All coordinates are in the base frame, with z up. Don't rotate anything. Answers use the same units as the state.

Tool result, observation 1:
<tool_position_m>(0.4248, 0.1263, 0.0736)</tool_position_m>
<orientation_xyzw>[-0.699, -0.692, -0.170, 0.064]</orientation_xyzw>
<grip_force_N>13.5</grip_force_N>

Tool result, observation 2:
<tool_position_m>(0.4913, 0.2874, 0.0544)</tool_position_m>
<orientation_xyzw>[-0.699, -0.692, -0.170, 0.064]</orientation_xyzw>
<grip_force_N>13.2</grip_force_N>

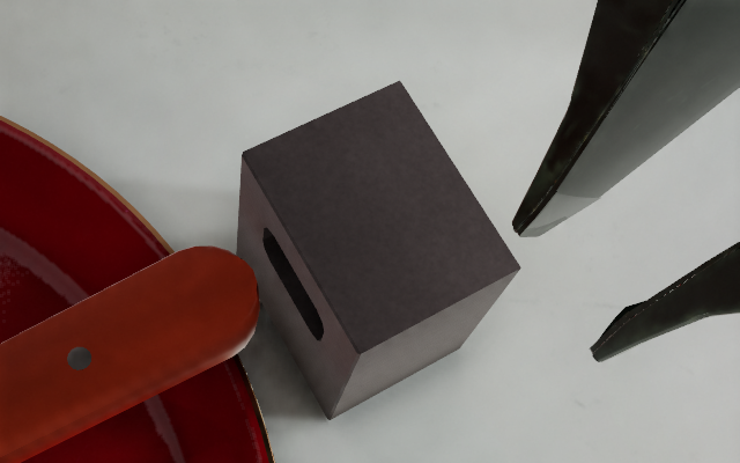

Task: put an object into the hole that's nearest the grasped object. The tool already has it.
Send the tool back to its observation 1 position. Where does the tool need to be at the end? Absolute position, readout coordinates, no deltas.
(0.4248, 0.1263, 0.0736)

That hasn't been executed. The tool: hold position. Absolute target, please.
(0.4913, 0.2874, 0.0544)
